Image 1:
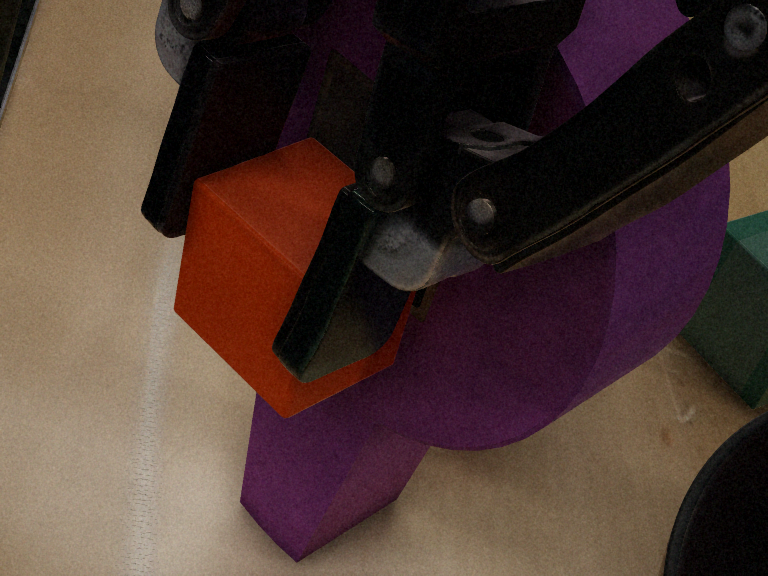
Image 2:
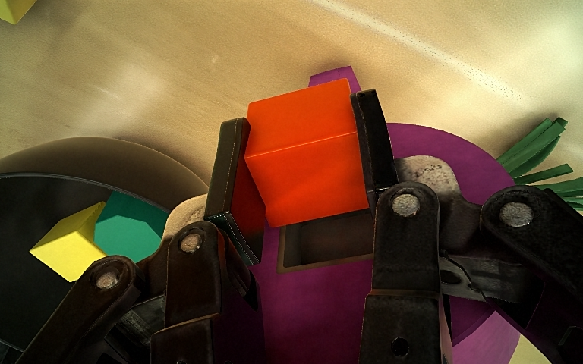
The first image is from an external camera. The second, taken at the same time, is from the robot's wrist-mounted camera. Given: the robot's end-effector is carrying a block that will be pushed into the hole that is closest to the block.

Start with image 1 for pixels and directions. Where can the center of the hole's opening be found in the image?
(378,187)

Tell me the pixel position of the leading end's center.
(355,250)

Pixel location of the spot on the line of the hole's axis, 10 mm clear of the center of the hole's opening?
(338,204)

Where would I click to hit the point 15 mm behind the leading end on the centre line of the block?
(293,277)

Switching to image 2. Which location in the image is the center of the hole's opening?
(337,217)

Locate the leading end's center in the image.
(319,185)

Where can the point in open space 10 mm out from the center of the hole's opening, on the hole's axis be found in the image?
(330,194)

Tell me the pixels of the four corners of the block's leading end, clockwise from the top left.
(273,168), (363,147), (377,207), (270,230)

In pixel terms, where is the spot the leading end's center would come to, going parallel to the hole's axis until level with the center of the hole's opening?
(325,200)

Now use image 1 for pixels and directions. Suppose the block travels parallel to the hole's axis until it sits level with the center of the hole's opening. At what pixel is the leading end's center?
(380,238)

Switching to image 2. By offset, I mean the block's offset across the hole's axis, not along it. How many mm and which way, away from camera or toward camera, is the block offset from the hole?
10.0 mm away from the camera.

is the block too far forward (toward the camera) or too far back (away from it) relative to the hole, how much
too far back, 10.0 mm

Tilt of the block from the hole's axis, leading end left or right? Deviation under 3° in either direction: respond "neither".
neither

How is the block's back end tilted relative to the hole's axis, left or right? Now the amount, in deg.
1° right

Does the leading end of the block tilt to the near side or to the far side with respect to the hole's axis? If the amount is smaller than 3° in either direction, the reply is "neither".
neither

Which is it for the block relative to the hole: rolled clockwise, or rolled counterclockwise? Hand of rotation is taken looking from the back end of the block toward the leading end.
Counterclockwise

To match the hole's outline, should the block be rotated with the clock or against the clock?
with

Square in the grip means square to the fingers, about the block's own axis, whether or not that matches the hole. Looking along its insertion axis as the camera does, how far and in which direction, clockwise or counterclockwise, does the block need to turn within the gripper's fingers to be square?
It needs to turn 3° clockwise in the fingers.
